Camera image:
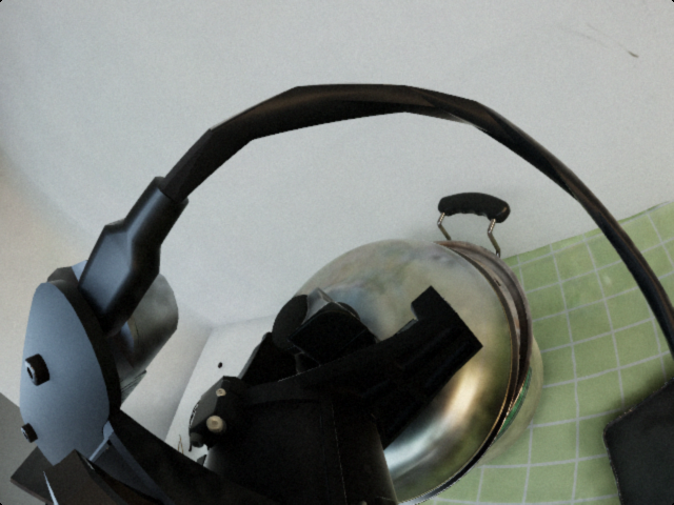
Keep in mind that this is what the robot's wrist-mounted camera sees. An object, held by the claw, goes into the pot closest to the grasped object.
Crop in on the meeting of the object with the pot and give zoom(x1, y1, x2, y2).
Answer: zoom(250, 95, 660, 505)
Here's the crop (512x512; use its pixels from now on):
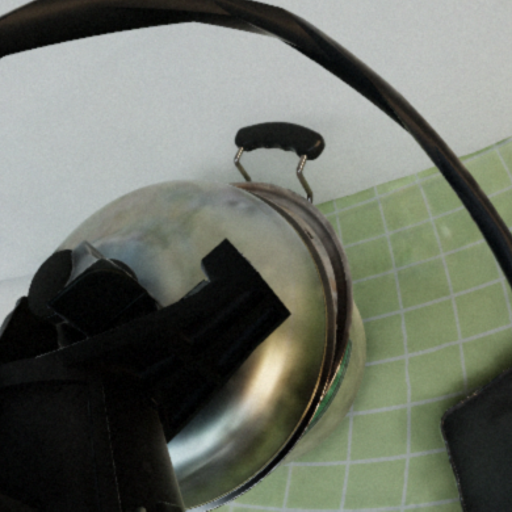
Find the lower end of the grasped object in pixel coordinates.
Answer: [147, 335]
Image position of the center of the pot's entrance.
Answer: [184, 315]
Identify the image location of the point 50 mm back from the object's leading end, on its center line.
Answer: [91, 305]
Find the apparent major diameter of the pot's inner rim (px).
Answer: 318 px
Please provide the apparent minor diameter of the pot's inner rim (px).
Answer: 242 px
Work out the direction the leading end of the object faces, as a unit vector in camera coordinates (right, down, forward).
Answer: [0.63, 0.56, 0.54]
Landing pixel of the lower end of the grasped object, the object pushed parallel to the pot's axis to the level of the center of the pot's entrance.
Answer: [178, 352]
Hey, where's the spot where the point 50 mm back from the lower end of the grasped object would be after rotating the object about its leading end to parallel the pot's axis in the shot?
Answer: [85, 301]
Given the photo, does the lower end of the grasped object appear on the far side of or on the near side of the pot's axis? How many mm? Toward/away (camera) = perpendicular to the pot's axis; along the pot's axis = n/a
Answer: near side, 12 mm
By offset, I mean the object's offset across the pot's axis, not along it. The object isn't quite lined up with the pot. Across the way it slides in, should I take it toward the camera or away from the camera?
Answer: away
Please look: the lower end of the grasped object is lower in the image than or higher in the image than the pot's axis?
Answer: lower
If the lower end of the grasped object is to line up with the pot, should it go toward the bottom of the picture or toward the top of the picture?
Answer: up
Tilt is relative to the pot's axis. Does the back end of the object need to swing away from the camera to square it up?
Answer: Yes
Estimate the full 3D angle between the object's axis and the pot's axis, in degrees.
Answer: 7°
